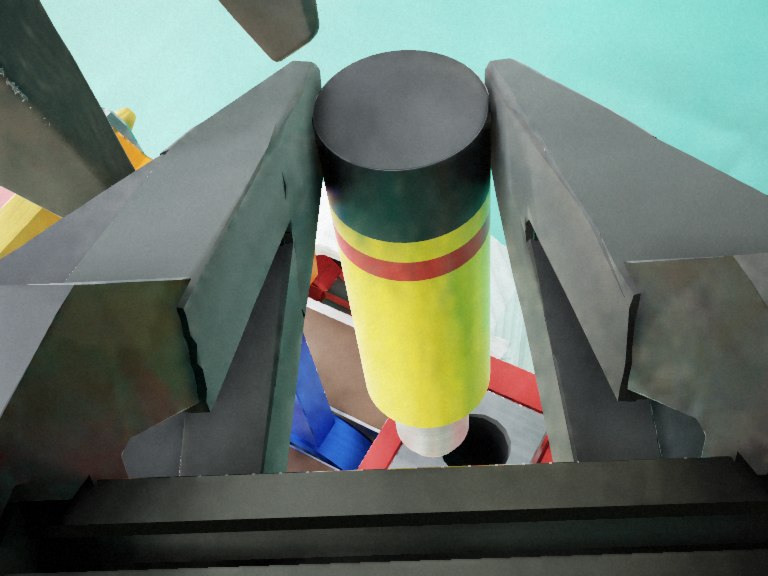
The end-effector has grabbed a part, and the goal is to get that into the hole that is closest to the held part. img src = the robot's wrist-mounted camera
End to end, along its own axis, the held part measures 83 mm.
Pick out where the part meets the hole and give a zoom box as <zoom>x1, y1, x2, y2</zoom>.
<zoom>340, 280, 630, 570</zoom>
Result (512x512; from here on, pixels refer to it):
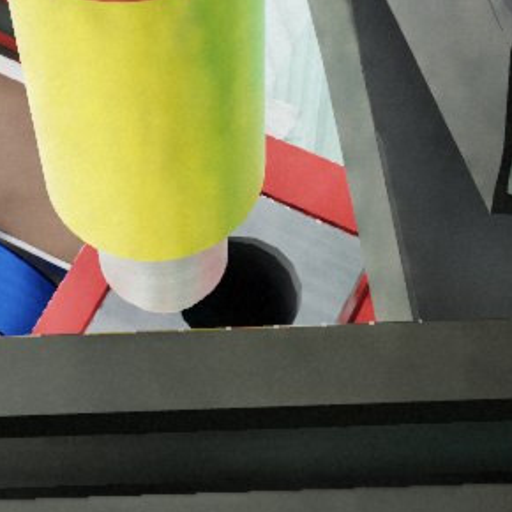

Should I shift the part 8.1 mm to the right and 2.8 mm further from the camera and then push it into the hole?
Not yet. Swing the part's back end 3 degrees nearer to the camera, pivoting on its lower end. Then make that move, and guide it straight in.

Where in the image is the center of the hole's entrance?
(238,291)

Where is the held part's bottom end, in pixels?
(164,265)

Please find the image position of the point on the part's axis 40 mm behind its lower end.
(143,54)

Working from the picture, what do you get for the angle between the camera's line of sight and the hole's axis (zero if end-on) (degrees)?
25 degrees

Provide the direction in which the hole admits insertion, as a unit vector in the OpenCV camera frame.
[0.11, 0.56, 0.82]

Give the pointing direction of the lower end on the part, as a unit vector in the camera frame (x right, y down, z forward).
[0.09, 0.60, 0.79]

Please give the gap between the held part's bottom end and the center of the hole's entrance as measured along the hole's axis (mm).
15.0 mm

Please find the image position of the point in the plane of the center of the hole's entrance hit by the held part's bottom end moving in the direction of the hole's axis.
(173,320)

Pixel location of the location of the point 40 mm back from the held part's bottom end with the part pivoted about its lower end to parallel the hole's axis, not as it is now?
(134,72)

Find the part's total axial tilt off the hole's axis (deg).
3 degrees
